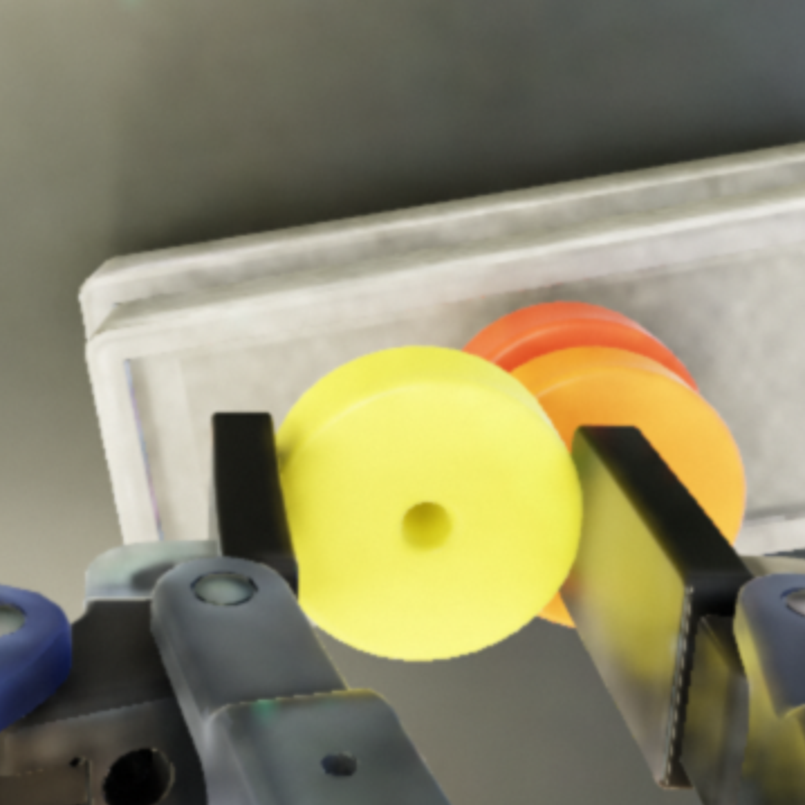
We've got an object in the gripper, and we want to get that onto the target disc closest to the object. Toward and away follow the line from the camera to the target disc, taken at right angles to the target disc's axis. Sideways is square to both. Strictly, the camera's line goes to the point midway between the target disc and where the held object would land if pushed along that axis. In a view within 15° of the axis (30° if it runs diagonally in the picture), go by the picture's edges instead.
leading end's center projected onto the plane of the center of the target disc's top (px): (401, 453)
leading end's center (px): (411, 480)

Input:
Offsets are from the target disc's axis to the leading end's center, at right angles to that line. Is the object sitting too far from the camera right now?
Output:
No

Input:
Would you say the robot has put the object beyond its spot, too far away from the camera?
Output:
No
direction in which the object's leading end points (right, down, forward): [0.01, -0.31, 0.95]

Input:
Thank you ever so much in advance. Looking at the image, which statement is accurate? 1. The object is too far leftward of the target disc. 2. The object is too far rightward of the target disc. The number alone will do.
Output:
1

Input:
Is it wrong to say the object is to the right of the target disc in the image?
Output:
Yes
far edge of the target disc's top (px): (668, 617)
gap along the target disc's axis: 9.6 mm
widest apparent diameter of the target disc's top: 285 px
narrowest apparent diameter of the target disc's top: 259 px
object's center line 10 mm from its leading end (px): (425, 521)

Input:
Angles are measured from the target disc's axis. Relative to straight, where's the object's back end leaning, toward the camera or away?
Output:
It's leaning away from the camera.

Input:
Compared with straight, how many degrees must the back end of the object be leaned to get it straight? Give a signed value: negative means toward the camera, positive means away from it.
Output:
-6°
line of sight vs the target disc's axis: 25 degrees
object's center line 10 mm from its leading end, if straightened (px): (423, 512)
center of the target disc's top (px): (606, 503)
